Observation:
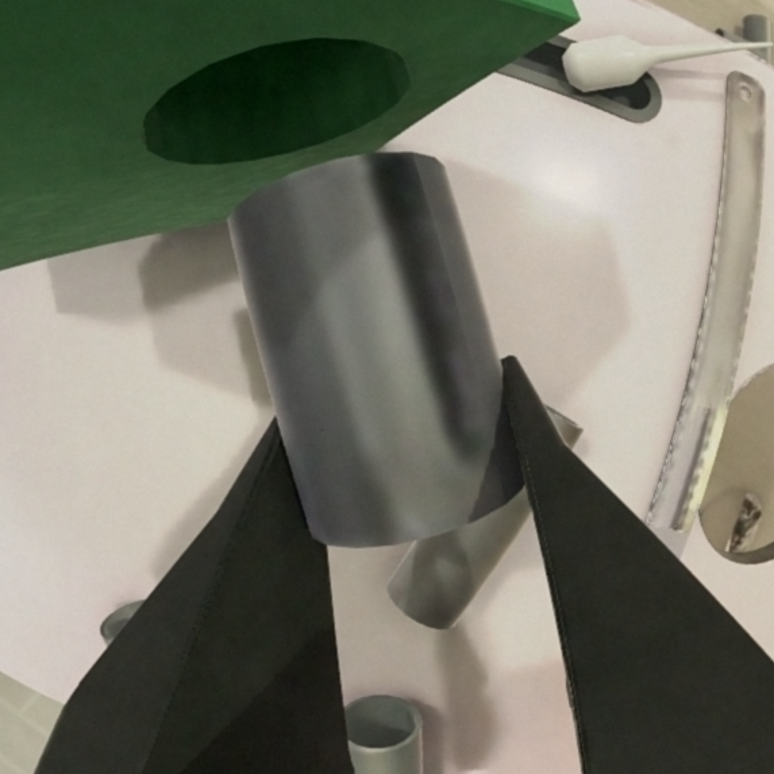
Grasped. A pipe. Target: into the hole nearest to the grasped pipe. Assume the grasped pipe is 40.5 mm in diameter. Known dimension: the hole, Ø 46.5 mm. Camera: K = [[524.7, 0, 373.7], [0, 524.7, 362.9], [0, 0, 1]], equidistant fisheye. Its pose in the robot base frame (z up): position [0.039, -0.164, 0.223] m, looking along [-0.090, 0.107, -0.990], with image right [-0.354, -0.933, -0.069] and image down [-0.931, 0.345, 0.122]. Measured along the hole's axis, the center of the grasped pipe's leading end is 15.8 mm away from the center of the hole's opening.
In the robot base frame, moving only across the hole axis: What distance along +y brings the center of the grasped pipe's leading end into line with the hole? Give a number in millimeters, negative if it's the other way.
5.1

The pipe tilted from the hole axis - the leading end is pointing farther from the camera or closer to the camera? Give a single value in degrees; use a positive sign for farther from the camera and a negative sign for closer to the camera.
5

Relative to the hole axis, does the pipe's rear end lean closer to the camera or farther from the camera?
Closer

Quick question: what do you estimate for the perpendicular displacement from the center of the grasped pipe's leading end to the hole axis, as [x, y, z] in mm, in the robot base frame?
[0.6, 5.1, 10.7]

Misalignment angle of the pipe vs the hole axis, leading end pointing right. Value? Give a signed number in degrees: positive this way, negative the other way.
-1

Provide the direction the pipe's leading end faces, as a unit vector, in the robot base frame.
[0.99, -0.09, -0.08]

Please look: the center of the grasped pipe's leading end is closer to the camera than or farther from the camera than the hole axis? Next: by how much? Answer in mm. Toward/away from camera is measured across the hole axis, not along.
Farther, 10.0 mm

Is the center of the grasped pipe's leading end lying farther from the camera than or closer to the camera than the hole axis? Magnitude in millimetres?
Farther, 10.0 mm

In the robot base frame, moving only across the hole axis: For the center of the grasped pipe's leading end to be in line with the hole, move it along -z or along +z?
+z
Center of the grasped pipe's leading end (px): [337, 200]
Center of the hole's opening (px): [277, 111]
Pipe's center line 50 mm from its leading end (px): [408, 465]
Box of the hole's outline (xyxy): [139, 37, 411, 164]
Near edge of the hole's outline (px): [255, 47]
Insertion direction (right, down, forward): [-0.24, -0.96, -0.10]
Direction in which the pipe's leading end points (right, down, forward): [-0.26, -0.97, -0.02]
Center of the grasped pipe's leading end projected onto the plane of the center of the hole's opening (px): [317, 123]
